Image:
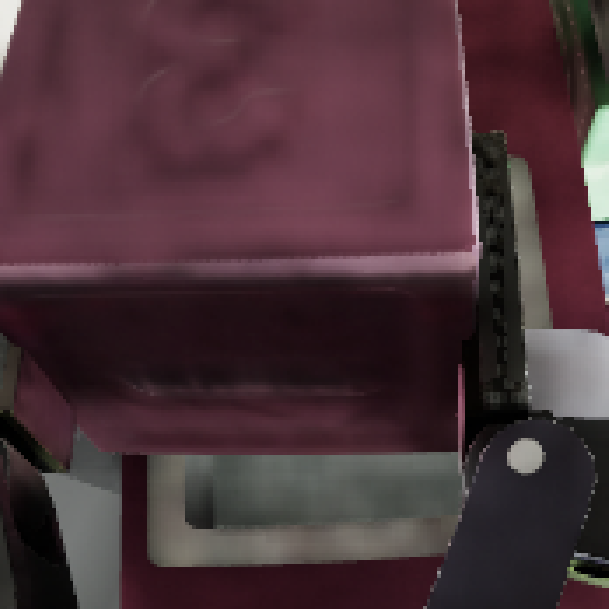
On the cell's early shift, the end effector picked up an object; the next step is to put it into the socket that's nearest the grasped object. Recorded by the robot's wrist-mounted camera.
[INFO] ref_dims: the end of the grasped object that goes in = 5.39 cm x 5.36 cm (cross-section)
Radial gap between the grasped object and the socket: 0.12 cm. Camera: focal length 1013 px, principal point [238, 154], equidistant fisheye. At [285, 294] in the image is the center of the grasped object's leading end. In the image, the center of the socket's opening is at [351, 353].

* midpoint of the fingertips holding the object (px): [259, 164]
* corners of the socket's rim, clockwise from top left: [185, 211], [498, 188], [535, 507], [185, 529]
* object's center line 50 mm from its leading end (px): [228, 82]
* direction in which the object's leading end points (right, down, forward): [0.17, 0.59, 0.79]
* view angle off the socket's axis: 16°
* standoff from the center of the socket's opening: 16.1 mm
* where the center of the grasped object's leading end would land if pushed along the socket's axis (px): [294, 325]
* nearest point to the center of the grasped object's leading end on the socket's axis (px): [347, 324]
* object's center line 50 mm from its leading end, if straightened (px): [243, 142]

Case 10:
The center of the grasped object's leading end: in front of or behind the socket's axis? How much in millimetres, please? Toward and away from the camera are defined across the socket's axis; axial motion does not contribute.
behind, 6.8 mm

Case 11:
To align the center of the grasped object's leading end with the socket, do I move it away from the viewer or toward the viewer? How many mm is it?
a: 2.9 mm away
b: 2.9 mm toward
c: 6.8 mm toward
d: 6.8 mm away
c

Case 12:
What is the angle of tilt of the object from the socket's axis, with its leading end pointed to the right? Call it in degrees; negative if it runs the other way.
1

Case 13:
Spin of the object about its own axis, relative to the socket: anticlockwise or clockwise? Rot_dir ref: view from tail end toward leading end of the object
clockwise

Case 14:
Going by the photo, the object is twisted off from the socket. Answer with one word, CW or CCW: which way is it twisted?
CW

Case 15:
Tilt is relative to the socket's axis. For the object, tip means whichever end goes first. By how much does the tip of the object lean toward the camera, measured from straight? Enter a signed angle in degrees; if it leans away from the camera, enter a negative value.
10°

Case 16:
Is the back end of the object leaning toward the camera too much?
No

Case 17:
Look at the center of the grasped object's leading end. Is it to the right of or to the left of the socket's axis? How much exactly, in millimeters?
left, 8.4 mm

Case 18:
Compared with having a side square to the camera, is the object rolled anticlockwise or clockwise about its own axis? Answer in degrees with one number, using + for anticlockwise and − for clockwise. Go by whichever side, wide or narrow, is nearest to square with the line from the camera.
-16
